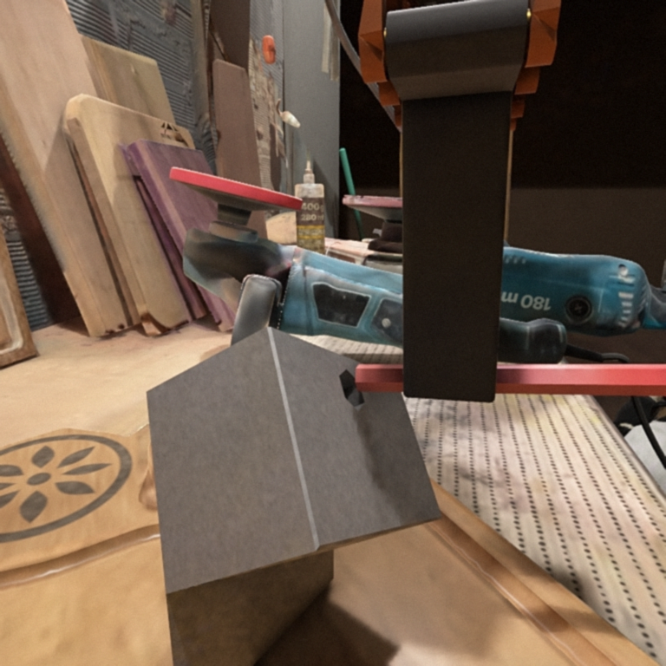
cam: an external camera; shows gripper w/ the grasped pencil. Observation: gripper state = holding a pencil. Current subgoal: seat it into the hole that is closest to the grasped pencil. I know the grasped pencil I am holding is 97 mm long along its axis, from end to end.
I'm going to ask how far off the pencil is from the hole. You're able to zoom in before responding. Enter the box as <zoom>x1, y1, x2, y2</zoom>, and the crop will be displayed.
<zoom>330, 310, 430, 410</zoom>
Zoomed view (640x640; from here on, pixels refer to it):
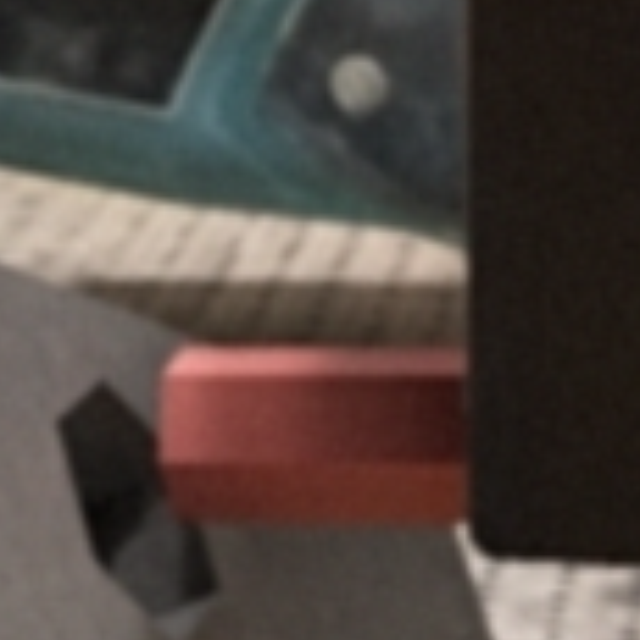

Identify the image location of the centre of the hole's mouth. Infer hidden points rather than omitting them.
[140, 509]

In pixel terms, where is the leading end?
[178, 434]

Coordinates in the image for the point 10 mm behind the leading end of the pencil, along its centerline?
[410, 436]

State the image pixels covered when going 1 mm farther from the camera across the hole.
9.5

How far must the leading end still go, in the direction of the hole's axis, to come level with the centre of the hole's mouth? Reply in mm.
2.1 mm

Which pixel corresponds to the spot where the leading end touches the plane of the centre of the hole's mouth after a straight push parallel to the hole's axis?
[137, 452]

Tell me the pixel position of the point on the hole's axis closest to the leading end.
[181, 491]

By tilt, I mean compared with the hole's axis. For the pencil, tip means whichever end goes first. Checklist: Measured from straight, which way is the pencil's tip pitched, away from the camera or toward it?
The tip is pitched 9° toward the camera.

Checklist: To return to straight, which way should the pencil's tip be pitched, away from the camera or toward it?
The tip should be pitched 9° away from the camera.

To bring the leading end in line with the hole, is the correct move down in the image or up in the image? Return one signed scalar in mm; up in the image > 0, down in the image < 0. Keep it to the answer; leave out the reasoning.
-2.3

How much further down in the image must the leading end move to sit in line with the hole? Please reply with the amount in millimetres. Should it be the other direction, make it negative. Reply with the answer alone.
2.3

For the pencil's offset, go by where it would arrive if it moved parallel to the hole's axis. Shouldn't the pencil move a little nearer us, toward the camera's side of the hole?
Yes

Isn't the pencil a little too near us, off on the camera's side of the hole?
No
